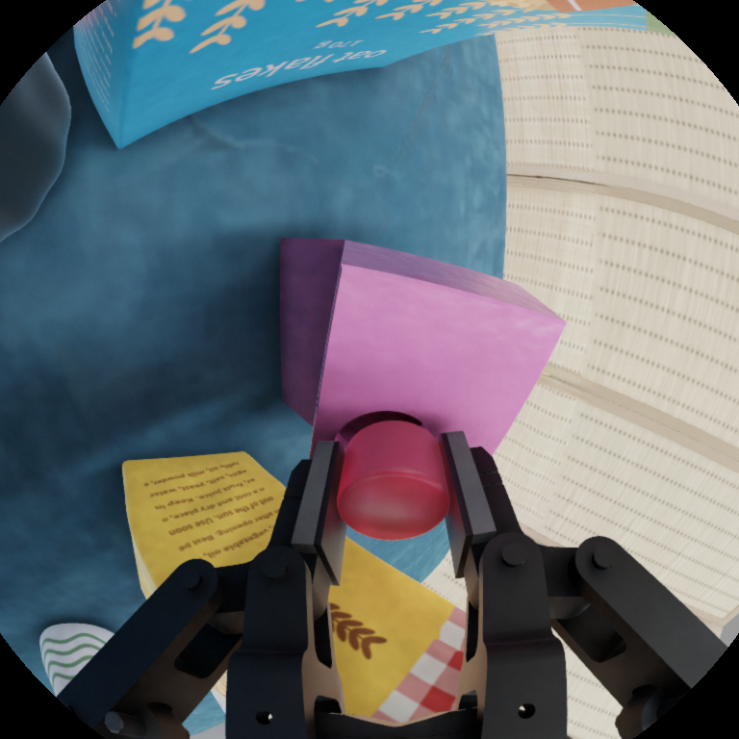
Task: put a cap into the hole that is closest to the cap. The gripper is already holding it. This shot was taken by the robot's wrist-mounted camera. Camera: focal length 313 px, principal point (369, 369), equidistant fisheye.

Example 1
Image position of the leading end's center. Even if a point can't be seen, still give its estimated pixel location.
(393, 460)
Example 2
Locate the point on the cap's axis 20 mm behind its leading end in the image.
(393, 509)
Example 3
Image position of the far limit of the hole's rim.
(386, 476)
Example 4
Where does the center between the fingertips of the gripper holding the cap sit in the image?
(392, 474)
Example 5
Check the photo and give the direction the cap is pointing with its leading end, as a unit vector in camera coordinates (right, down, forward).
[0.06, -0.41, 0.91]
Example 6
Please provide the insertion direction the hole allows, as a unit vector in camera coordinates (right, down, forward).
[-0.04, -0.54, 0.84]
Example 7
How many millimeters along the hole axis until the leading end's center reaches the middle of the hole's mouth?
6 mm
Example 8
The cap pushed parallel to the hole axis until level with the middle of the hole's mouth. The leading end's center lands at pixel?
(391, 447)
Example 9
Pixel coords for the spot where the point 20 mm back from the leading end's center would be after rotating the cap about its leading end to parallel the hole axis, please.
(400, 515)
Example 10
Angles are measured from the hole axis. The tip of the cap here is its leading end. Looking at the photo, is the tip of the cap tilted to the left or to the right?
To the right.
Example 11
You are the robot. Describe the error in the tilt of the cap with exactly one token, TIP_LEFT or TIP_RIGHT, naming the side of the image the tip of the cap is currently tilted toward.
TIP_RIGHT
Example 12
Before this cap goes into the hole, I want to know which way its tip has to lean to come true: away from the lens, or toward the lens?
Toward the lens
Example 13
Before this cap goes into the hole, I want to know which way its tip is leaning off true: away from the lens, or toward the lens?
Away from the lens
